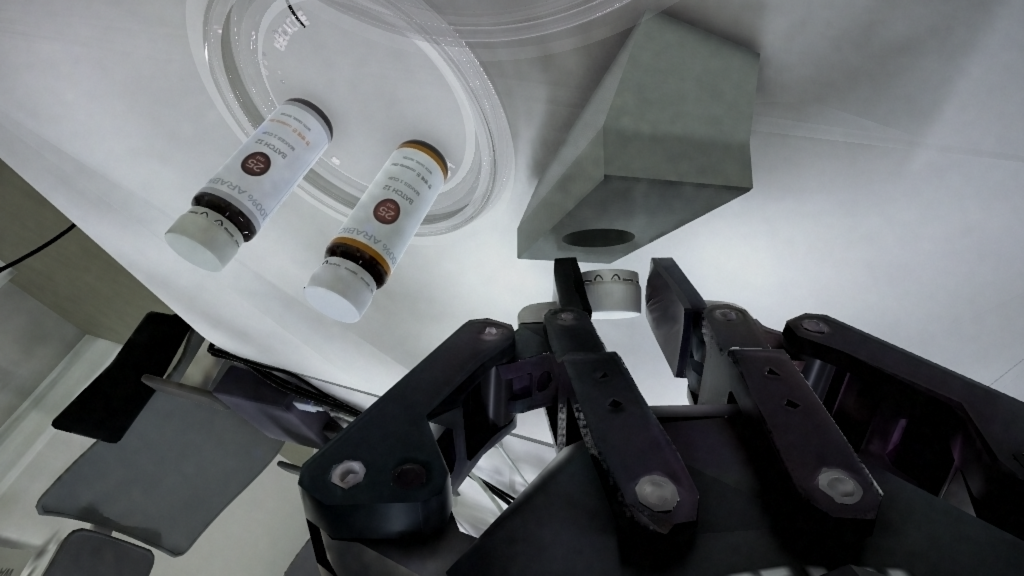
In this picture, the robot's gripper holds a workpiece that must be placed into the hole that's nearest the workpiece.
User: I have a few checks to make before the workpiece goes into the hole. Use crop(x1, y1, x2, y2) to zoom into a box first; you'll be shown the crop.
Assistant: crop(540, 200, 690, 350)
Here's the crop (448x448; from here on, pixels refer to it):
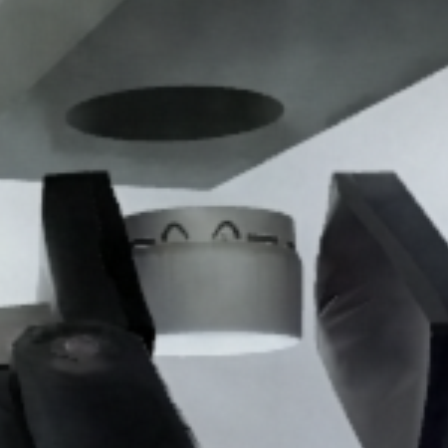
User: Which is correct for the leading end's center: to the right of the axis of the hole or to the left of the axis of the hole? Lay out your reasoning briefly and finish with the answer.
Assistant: Leading end at x=198, y=224, hole at x=173, y=115
Gap along the axis ≈ 10.6 mm
Pushed straight in, it lands at x=195, y=131
Its miss has a component of 21.9 px to the right
Scale that way ≈ 9.26 px/mm
Offset = 21.9 / 9.26 = 2.4 mm
Answer: right
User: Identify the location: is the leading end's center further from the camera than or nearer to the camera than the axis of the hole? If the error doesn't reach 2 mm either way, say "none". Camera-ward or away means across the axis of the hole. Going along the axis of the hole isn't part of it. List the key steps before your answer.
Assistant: Leading end at x=198, y=224, hole at x=173, y=115
Gap along the axis ≈ 10.6 mm
Pushed straight in, it lands at x=195, y=131
Its miss has a component of 16.6 px further from the camera
Scale that way ≈ 2.29 px/mm
Offset = 16.6 / 2.29 = 7.2 mm
Answer: further
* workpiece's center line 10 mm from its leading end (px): x=201, y=313
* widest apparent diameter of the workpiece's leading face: 189 px
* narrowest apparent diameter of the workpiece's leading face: 34 px
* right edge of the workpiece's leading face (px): x=294, y=220
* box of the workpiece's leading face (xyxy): [104, 205, 293, 240]
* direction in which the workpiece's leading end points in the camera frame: [0.00, -0.99, 0.16]
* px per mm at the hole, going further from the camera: 2.4
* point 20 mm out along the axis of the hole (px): x=177, y=299
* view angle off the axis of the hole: 75 degrees
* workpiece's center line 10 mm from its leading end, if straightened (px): x=200, y=313
